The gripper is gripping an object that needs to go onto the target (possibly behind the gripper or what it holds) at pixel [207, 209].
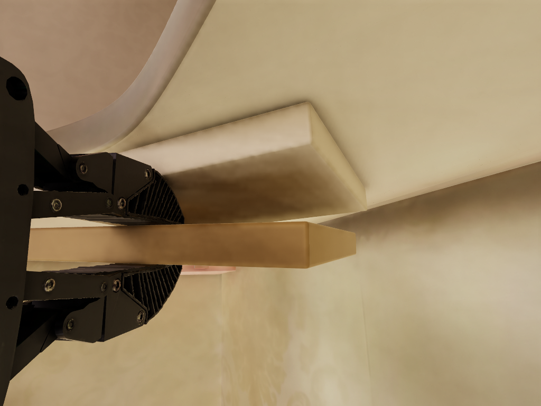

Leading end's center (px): [196, 231]
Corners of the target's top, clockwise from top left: [9, 208], [312, 142], [368, 210], [168, 235]
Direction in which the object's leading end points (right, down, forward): [0.00, -0.99, 0.12]
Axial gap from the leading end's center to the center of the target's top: 17.8 mm
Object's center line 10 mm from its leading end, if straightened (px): [195, 245]
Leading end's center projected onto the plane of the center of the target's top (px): [196, 206]
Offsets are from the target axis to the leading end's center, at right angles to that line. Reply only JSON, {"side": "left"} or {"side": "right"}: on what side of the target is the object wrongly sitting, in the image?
{"side": "left"}
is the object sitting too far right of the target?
no
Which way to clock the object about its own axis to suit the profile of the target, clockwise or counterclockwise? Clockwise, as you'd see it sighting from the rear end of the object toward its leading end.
Counterclockwise
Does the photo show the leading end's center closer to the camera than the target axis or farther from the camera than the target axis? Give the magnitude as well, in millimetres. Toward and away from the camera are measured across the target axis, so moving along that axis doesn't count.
Unclear from this view: probably between 17.0 mm closer and 2.0 mm closer. I'd look again from closer, or from another side.
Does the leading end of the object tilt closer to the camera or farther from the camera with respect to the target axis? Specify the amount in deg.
7° closer
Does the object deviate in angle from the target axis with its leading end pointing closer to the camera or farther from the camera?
Closer
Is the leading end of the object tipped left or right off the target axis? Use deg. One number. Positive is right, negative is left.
1
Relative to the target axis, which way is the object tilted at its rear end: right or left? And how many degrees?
1° left
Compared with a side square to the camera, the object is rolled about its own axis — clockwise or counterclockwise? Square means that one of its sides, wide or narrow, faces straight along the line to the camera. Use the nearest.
Counterclockwise
